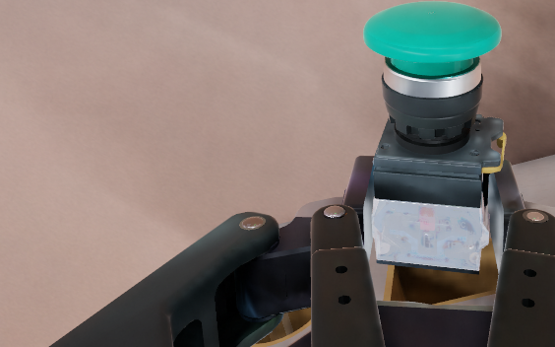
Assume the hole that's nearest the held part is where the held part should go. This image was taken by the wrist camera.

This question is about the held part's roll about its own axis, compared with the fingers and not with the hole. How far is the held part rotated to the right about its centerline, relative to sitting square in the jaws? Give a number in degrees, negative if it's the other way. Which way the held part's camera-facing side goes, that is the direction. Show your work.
Across its leading end, its midline runs from (385, 234) to (480, 244)
Square in the fingers, that would run from (384, 238) to (480, 240)
So it's rolled about 7° to the left
Answer: -7
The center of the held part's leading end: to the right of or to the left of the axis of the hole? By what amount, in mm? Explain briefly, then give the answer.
Leading end at (432, 239), hole at (445, 274)
Gap along the axis ≈ 14.8 mm
Pushed straight in, it lands at (443, 279)
Its miss has a component of 2.8 px to the left
Scale that way ≈ 2.94 px/mm
Offset = 2.8 / 2.94 = 1.0 mm
Answer: 1.0 mm left
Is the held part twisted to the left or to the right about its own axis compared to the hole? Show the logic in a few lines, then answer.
Across its leading end, its midline runs from (385, 234) to (480, 244)
Matched to the hole, that would run from (384, 239) to (480, 239)
So it's rolled about 9° to the left
Answer: Left
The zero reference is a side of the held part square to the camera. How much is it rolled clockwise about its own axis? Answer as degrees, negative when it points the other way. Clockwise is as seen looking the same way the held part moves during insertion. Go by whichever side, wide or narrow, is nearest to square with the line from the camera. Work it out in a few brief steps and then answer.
Across its leading end, its midline runs from (385, 234) to (480, 244)
Square to the camera, that would run from (384, 238) to (480, 240)
So it's rolled about 6° clockwise
Answer: 6
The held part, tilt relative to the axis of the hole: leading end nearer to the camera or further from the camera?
Further
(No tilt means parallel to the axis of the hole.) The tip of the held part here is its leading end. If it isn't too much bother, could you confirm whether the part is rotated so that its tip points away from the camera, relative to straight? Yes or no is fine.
Yes
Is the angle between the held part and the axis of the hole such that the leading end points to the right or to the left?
Left
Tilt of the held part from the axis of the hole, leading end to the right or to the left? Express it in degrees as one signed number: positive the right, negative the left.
-13
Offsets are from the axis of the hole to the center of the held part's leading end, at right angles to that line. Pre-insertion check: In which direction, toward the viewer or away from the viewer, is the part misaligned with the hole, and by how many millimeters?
Toward the viewer, 2.8 mm
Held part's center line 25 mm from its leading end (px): (432, 177)
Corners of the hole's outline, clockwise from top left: (394, 264), (494, 240), (505, 287), (388, 314)
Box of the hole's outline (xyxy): [388, 240, 505, 314]
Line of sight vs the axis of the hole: 60°
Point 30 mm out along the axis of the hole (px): (421, 193)
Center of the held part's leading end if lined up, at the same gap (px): (433, 235)
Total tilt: 21°
